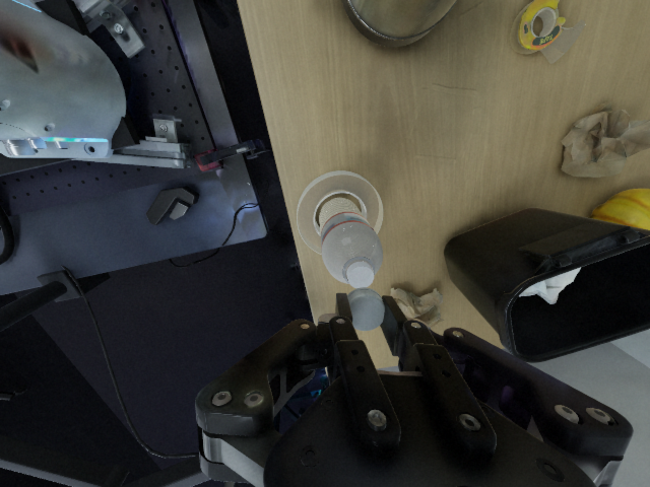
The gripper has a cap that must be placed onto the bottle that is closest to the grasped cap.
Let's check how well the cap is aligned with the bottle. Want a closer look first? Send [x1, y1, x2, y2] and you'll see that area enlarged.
[300, 220, 410, 330]
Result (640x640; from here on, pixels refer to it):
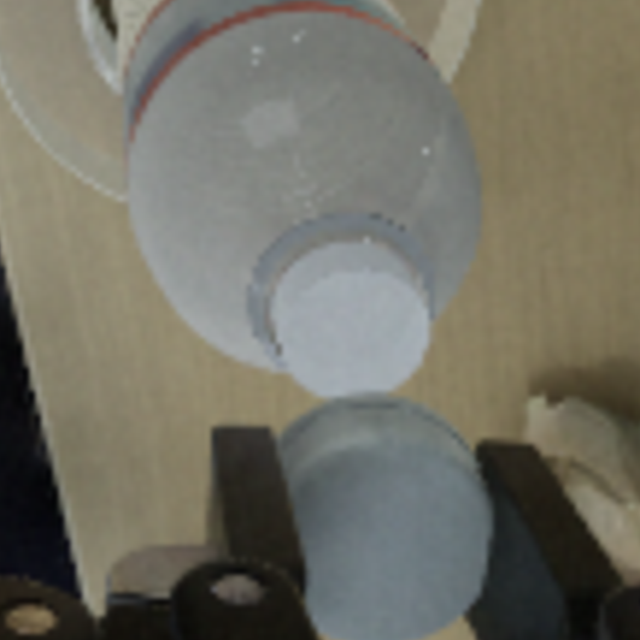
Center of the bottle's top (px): x=355, y=337
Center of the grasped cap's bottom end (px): x=368, y=498
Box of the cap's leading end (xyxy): [254, 392, 482, 601]
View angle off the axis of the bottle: 33°
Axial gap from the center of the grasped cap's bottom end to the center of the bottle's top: 34 mm
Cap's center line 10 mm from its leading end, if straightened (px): x=384, y=553
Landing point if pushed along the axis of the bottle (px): x=322, y=350
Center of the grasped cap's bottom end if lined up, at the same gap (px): x=407, y=483

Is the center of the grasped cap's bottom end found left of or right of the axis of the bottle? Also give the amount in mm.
Left, 5 mm

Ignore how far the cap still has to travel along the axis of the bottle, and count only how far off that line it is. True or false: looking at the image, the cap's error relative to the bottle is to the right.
False

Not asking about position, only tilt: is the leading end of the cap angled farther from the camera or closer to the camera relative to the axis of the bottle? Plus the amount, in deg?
Farther, 10°

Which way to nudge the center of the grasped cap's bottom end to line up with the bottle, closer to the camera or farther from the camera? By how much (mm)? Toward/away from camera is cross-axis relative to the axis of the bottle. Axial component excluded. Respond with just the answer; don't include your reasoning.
0 mm
